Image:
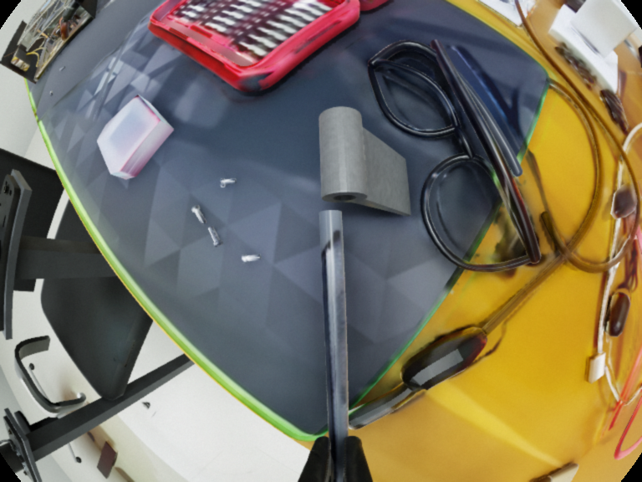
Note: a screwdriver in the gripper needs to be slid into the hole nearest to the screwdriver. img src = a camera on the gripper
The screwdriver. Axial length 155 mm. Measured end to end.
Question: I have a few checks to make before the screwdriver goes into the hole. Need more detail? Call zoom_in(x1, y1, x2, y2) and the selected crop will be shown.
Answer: zoom_in(270, 170, 390, 290)
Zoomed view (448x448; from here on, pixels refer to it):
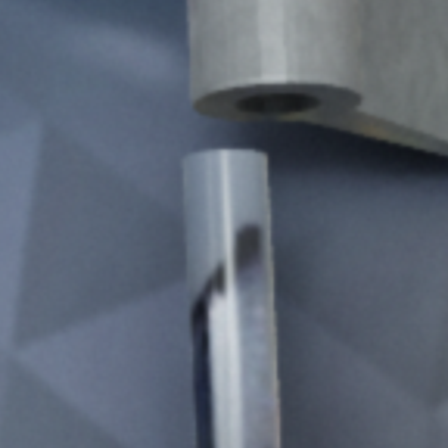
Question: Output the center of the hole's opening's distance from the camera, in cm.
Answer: 8.9 cm
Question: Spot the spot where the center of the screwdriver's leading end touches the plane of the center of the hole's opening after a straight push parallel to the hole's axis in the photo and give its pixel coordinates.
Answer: (222, 95)
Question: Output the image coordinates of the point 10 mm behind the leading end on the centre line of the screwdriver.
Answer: (230, 274)
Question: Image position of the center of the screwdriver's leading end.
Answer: (224, 157)
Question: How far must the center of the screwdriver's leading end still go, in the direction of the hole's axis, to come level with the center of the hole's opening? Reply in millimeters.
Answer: 5.4 mm
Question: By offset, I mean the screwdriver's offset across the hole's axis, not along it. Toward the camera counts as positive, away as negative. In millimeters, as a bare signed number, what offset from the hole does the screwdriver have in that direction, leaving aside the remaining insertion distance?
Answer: 4.0
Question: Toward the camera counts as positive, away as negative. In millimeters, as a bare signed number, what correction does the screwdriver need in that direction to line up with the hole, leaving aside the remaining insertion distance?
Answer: -4.0
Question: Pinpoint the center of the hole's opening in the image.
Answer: (277, 104)
